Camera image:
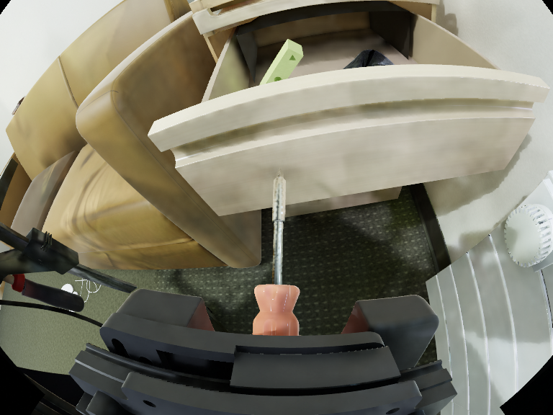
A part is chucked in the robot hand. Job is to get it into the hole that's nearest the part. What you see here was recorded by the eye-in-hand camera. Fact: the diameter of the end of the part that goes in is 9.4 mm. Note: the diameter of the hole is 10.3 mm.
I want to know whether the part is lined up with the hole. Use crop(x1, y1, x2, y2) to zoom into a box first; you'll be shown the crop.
crop(220, 70, 380, 230)
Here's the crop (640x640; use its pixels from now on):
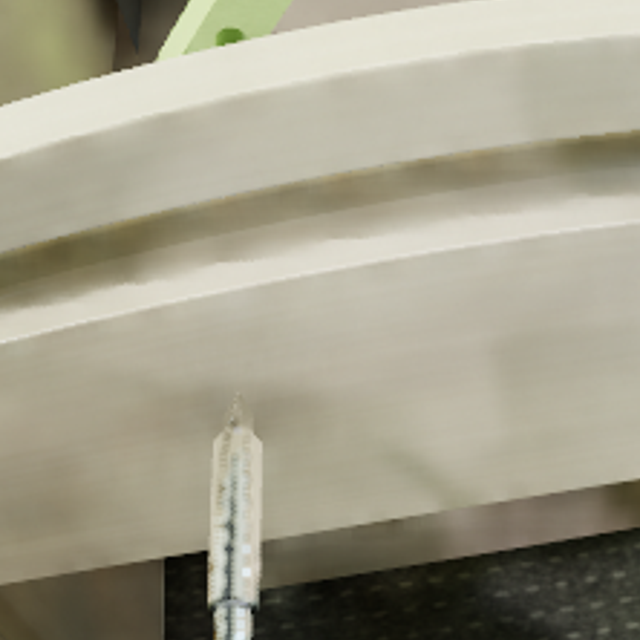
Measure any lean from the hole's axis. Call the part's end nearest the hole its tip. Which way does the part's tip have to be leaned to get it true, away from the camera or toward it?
Away
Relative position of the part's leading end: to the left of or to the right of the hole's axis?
Right
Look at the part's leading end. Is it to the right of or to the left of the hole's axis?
Right
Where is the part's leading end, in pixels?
(238, 395)
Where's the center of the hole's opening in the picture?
(230, 41)
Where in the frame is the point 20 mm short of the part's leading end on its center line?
(236, 481)
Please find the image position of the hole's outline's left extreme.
(214, 40)
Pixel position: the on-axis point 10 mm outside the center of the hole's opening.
(229, 55)
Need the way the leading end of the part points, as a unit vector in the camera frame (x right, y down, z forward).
[0.03, -0.91, 0.41]
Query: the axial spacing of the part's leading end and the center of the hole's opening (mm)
150
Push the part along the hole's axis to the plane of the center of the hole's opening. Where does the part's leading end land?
(246, 40)
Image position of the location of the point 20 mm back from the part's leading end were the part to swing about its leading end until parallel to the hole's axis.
(236, 475)
